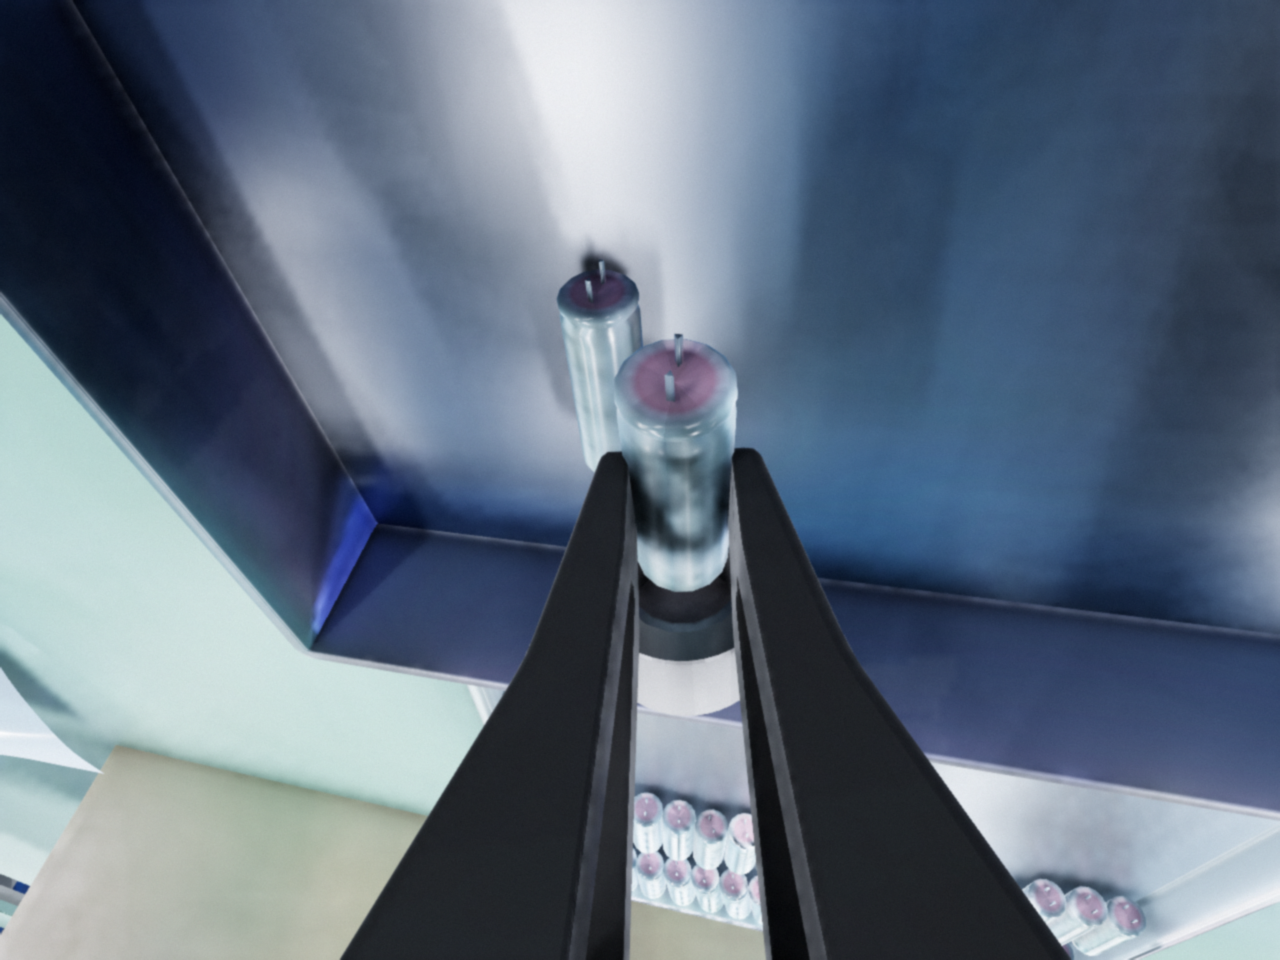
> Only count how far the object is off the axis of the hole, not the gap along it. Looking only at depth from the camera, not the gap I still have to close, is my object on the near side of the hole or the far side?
It's on the far side.
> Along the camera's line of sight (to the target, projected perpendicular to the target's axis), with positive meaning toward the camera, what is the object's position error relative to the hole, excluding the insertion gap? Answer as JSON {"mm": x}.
{"mm": -2.1}
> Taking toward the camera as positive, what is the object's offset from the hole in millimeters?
-2.1 mm
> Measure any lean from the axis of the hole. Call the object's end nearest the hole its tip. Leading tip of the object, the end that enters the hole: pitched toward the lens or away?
Away
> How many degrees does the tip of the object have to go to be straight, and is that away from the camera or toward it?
7.4°, toward the camera
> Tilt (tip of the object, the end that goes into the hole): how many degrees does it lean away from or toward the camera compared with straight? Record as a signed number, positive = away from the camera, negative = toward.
7.4°
